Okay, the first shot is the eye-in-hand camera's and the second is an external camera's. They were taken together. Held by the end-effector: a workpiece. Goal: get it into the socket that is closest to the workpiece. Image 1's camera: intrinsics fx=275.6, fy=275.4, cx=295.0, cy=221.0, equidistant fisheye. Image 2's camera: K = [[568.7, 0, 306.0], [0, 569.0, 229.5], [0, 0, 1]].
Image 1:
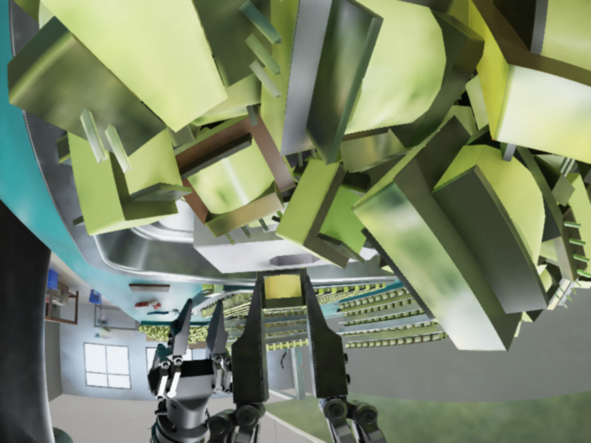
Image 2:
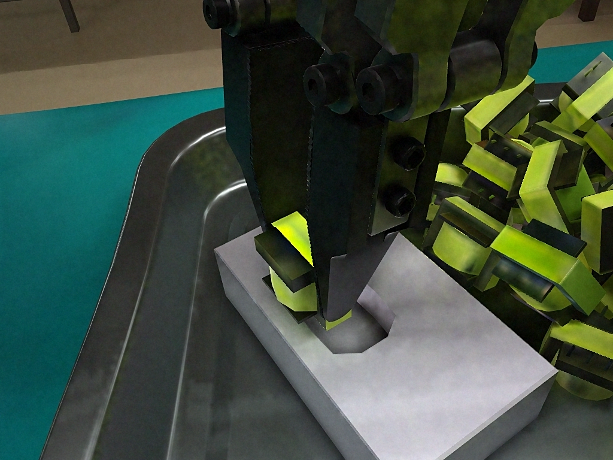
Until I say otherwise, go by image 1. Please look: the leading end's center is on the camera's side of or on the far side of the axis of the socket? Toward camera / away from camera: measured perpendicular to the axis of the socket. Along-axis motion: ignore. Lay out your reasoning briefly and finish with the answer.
Image 1: leading end at (281, 271), socket at (295, 259)
Image 2: leading end at (311, 292), socket at (344, 310)
Let g be the gap along the axis, d the offset away from image 1's camera, and s the offset to the right in image 1
s ≈ -7.3 mm
In image 1 it looks 5.0 mm out along the axis: 0.97 g + 0.25 d + 0.01 s = 5.0
In image 2 it looks -8.2 mm across the axis (right is positive): -0.81 d + 0.59 s = -8.2
Solving: g = 4.0 mm, d = 4.8 mm
=> Far side
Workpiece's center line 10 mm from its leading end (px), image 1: (283, 291)
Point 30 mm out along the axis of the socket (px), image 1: (302, 322)
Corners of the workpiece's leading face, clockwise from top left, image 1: (256, 271), (306, 267), (305, 271), (258, 274)
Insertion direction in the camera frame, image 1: [-0.10, -0.92, 0.38]
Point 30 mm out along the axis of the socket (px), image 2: (341, 227)
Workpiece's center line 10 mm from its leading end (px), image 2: (309, 266)
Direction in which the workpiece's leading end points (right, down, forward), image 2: [0.05, 0.72, 0.69]
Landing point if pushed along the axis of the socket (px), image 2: (312, 302)
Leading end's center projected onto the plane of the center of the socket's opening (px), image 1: (281, 263)

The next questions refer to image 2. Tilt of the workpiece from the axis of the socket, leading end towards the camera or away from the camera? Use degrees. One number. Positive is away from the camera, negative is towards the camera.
-1
